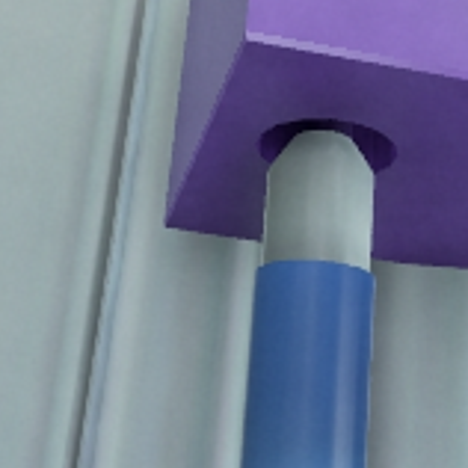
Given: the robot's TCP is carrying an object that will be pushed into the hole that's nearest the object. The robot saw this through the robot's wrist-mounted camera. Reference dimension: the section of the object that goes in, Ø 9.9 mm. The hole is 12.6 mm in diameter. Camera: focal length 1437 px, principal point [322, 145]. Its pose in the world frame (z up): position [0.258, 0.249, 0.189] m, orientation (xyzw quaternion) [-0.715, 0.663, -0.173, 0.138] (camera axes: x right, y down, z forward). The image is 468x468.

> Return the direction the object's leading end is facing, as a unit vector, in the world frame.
[1.00, 0.01, 0.09]
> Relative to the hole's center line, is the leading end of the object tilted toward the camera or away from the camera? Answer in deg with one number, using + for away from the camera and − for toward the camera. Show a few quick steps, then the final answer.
If it were straight, the object would be seen about 64° from end-on
It's seen about 70° from end-on
Its rear end leans 70 - 64 = 6° away from the camera, so its leading end points toward the camera
Final answer: -6
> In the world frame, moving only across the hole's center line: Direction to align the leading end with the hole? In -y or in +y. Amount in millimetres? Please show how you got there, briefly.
Move right ≈ 0.4 mm, along [0.00, -1.00, 0.04]
Move away from the camera ≈ 6.4 mm, along [0.00, -0.04, -1.00]
y: 0.4 × -1.0 + 6.4 × -0.04 = -0.7 mm
Final answer: 0.7 mm -y
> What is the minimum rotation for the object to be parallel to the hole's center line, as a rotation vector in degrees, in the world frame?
[0, 5, -1]
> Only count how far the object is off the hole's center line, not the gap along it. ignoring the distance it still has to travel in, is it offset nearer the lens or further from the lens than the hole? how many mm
nearer the lens, 6.4 mm
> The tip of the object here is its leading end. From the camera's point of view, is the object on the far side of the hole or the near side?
The near side
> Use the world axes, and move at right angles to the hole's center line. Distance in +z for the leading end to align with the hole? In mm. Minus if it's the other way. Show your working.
Move right ≈ 0.4 mm, along [0.00, -1.00, 0.04]
Move away from the camera ≈ 6.4 mm, along [0.00, -0.04, -1.00]
z: 0.4 × 0.04 + 6.4 × -1.0 = -6.4 mm
Final answer: -6.4
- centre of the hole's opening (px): [326, 150]
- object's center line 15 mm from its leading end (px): [312, 311]
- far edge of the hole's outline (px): [324, 179]
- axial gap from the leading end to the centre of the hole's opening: 2.1 mm
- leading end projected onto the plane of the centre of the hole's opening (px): [324, 118]
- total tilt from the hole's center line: 5 degrees
